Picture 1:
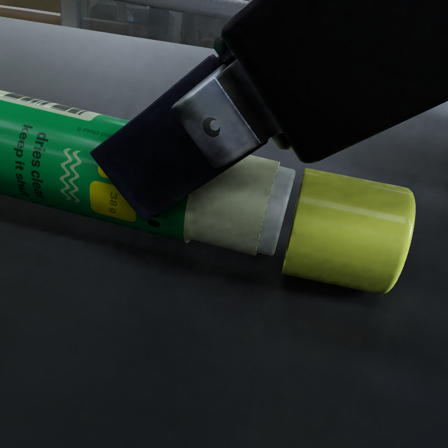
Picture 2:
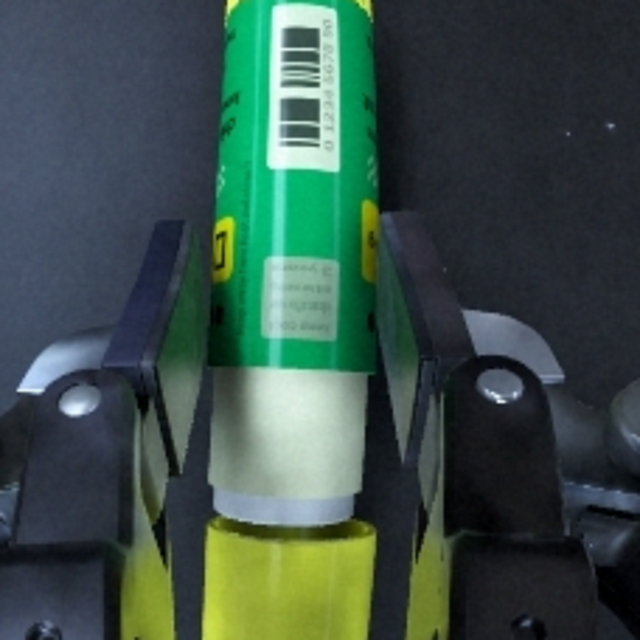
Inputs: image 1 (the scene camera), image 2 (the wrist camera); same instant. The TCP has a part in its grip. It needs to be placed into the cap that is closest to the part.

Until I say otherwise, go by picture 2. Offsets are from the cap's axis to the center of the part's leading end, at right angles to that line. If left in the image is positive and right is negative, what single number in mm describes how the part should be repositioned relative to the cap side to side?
-2 mm
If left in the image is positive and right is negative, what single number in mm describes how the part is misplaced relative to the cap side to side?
+2 mm
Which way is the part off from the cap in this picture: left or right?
left
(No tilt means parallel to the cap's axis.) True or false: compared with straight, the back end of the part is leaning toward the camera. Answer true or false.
true
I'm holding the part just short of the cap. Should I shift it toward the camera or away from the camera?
I should shift it away from the camera.
